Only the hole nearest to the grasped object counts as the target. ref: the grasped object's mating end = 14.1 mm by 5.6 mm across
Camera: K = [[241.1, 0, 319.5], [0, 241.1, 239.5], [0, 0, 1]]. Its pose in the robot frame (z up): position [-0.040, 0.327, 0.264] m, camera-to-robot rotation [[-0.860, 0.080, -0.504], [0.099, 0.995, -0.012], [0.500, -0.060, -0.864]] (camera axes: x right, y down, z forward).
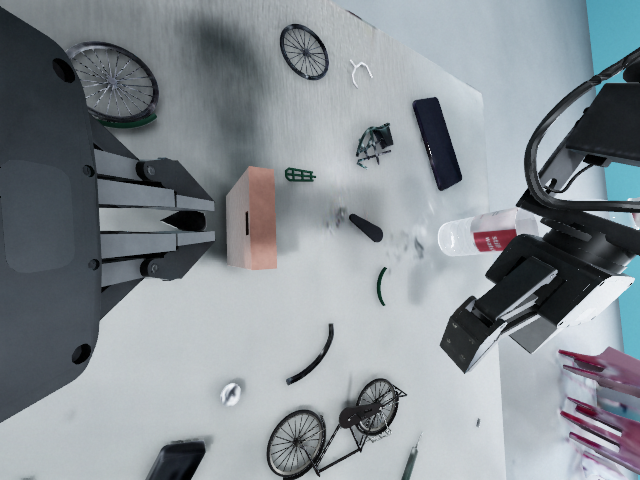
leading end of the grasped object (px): [206, 221]
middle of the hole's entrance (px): [247, 223]
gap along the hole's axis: 27 mm
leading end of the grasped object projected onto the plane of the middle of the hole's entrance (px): [248, 222]
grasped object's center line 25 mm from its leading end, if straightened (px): [159, 220]
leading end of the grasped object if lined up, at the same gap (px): [205, 222]

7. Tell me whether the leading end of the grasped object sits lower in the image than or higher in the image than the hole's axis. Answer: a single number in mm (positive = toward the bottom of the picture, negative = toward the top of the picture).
0

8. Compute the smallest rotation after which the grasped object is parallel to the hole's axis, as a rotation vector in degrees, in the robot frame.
[-1, -14, 2]

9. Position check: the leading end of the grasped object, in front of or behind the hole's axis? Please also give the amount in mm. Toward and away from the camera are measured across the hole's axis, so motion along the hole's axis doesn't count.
Unclear from this view: probably between 12 mm in front and 1 mm behind. I'd look again from closer, or from another side.

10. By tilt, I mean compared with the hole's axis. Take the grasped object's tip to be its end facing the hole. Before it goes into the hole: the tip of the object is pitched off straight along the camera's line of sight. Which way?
Toward the lens

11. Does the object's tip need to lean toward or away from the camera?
It needs to lean away from the camera.

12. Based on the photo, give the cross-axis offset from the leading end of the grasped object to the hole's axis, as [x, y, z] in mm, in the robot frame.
[0.0, -0.1, -2.9]

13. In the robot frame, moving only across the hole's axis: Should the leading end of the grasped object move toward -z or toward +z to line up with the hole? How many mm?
Can't tell exactly from this view: probably between 7 mm -z and 5 mm +z. A closer look or another angle would help.

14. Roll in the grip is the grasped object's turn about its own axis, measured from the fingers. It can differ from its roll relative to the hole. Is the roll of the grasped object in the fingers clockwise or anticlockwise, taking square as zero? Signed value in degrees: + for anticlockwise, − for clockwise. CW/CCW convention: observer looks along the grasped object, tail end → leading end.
+15

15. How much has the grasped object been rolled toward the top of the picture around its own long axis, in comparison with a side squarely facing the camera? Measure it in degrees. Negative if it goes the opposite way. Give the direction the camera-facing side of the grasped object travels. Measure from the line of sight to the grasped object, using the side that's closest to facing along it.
+15
